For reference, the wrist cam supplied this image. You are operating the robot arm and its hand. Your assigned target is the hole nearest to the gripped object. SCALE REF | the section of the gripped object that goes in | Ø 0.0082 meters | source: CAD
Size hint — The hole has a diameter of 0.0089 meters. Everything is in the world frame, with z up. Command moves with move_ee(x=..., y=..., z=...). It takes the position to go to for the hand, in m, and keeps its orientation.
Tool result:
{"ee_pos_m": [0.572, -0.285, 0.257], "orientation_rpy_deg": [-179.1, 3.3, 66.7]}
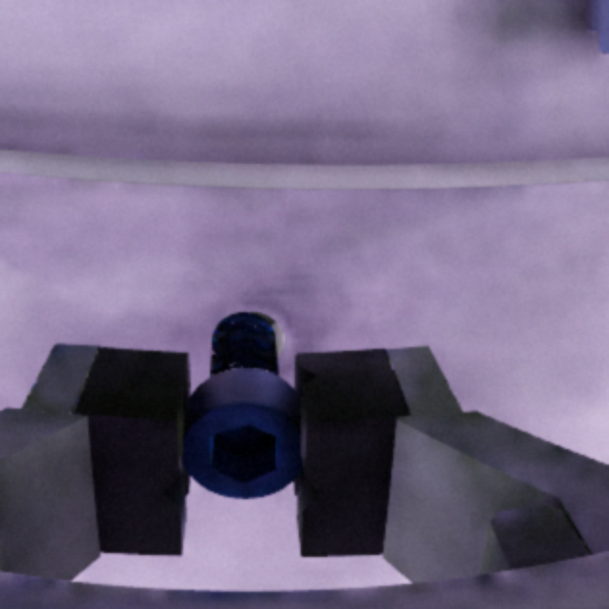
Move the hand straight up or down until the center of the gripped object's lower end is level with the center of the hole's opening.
move_ee(x=0.572, y=-0.285, z=0.251)
